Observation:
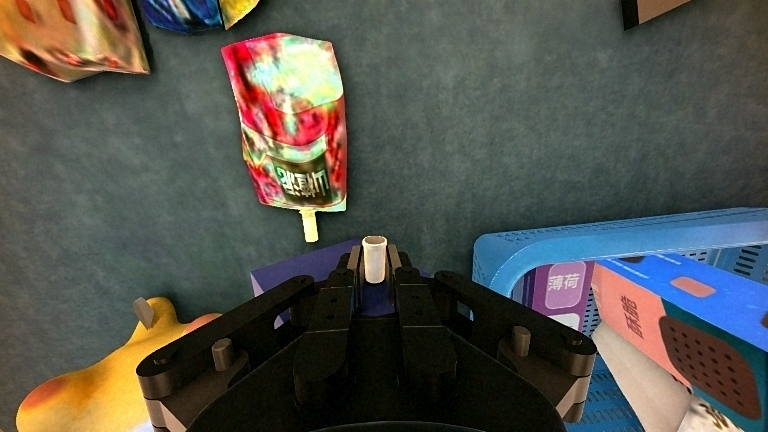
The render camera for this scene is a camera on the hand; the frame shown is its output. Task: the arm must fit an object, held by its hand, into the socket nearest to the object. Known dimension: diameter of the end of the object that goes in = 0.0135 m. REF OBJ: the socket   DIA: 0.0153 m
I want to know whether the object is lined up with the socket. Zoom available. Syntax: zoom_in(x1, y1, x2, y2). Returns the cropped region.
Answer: zoom_in(330, 200, 430, 300)
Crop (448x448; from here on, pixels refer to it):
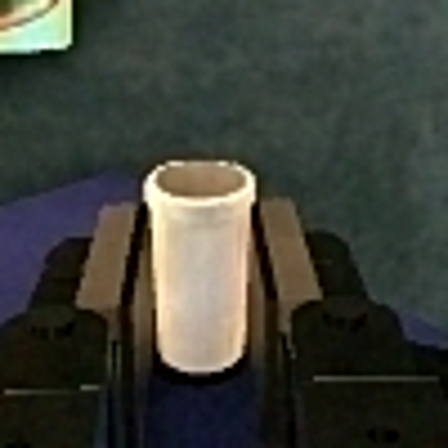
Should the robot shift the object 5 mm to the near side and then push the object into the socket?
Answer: No. That move goes the wrong way. Move the object 5 mm to the far side. Then push it straight in.
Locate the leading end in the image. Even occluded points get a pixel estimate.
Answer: (201, 350)
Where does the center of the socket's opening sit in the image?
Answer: (198, 358)
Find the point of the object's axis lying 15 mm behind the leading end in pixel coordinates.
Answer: (200, 259)
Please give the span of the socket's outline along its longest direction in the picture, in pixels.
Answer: 99
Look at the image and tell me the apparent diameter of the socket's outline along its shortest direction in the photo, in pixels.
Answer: 55
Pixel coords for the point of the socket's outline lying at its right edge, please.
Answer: (248, 356)
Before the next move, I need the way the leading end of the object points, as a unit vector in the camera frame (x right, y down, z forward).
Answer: [-0.01, 0.95, 0.32]
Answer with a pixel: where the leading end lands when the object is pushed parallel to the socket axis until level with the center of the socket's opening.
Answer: (201, 378)
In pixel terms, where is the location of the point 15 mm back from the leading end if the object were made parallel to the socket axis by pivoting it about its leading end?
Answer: (198, 258)
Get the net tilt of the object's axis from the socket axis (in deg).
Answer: 1.9
